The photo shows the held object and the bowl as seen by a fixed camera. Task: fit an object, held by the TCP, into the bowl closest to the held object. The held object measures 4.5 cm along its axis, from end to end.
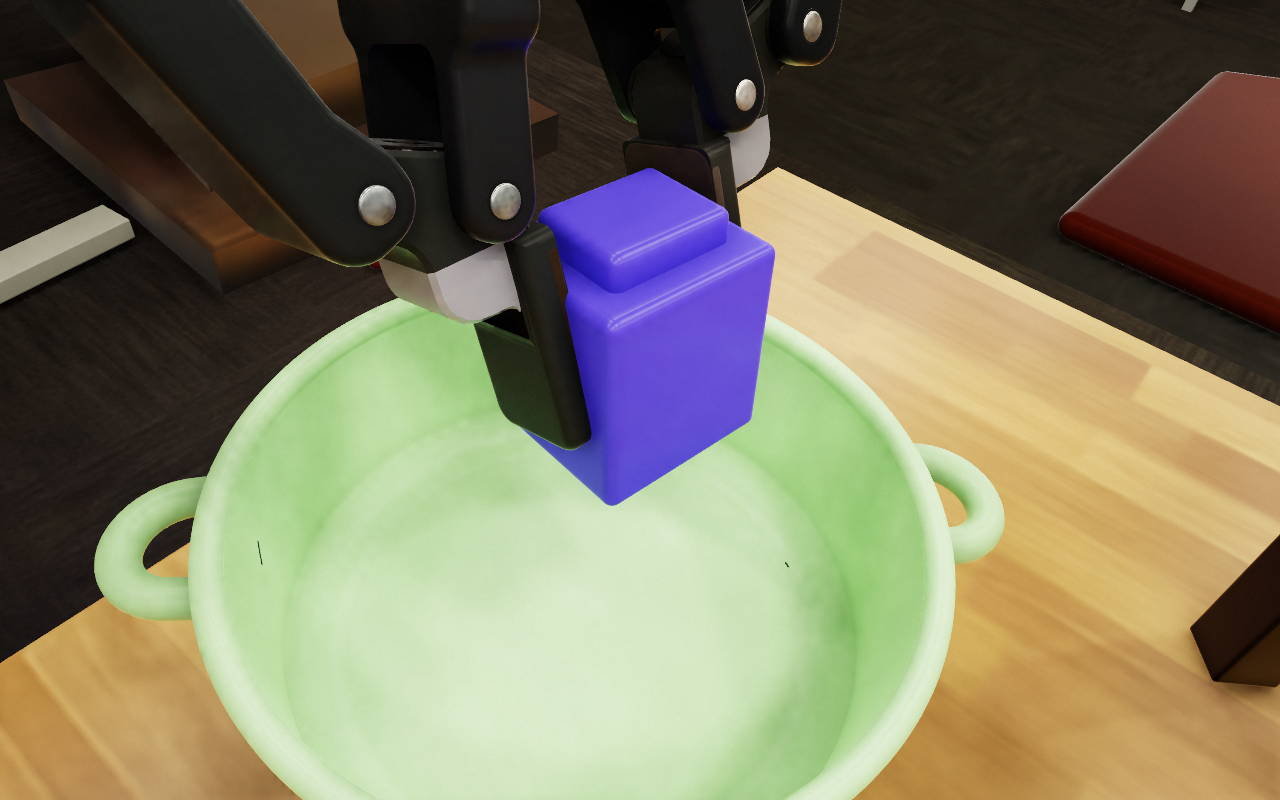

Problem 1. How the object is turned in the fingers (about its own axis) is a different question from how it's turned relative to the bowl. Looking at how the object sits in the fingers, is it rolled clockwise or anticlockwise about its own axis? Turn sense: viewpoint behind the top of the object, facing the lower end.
Clockwise
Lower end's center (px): [629, 419]
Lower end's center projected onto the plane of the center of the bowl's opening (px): [619, 500]
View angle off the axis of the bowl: 40°
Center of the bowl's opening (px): [587, 486]
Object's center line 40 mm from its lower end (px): [633, 238]
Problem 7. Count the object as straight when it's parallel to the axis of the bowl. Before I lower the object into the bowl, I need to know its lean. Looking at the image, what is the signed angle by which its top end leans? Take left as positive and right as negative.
4°
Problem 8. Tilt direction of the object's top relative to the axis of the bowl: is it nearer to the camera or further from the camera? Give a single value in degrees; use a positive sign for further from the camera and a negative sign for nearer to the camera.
+3
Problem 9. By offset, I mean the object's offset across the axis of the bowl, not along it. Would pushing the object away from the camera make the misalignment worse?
No
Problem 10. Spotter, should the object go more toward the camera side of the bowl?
No
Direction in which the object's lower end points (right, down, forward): [-0.03, 0.75, 0.66]
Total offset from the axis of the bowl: 7.5 mm
